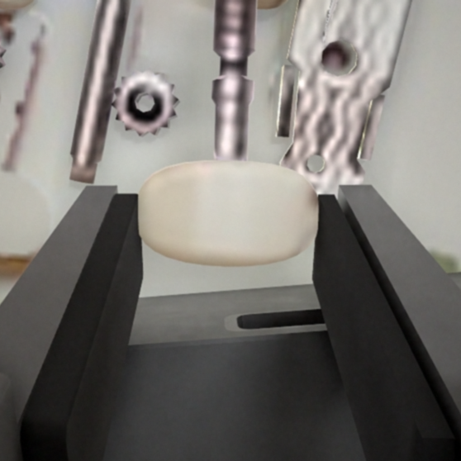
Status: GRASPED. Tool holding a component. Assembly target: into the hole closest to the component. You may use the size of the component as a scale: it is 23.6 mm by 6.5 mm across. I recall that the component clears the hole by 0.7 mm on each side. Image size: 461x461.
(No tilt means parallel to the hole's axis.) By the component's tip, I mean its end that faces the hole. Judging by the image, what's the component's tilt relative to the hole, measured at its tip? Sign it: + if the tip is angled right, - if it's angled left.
-6°
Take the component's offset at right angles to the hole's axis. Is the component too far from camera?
No
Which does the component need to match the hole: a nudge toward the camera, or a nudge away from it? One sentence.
It needs a nudge away from the camera.
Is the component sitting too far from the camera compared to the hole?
No
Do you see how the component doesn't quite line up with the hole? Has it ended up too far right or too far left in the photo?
It's ended up too far left.
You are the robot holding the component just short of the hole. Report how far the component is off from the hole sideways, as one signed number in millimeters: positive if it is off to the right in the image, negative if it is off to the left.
-13.2 mm
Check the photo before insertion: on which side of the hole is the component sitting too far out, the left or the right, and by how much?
The left, 13.2 mm
